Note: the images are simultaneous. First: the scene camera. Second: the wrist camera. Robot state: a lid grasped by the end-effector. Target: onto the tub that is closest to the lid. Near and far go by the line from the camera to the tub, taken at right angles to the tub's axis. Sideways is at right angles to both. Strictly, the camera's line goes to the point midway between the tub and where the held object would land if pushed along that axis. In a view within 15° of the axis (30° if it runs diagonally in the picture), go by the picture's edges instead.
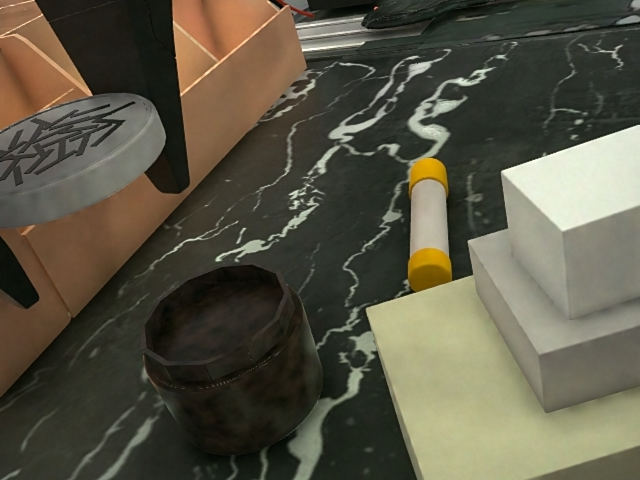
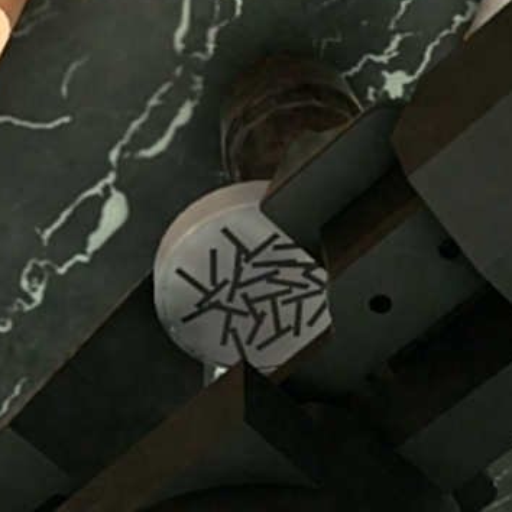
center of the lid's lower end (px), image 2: (257, 266)
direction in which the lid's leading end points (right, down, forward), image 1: [0.23, 0.79, 0.56]
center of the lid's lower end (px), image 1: (69, 169)
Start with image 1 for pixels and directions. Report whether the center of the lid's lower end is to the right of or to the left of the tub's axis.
left
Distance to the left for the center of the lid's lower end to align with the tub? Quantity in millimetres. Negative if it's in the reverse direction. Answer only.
-16.5
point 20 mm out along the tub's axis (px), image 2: (314, 206)
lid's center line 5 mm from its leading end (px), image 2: (260, 282)
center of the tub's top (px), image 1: (213, 309)
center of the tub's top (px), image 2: (302, 164)
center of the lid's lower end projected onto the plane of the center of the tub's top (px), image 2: (239, 154)
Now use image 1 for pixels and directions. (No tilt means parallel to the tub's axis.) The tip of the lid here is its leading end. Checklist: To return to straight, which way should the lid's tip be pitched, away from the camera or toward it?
The tip should be pitched 3° toward the camera.
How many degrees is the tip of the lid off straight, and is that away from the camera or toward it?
3°, away from the camera
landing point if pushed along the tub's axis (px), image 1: (149, 320)
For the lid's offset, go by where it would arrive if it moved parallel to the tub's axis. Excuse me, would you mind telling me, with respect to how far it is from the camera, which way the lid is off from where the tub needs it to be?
Too far from the camera
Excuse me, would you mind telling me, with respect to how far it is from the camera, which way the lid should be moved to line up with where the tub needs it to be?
Nearer the camera
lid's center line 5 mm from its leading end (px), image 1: (59, 151)
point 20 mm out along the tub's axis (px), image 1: (186, 249)
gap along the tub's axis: 47.7 mm
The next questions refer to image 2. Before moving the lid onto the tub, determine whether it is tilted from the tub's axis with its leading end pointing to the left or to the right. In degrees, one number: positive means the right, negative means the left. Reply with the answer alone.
-1
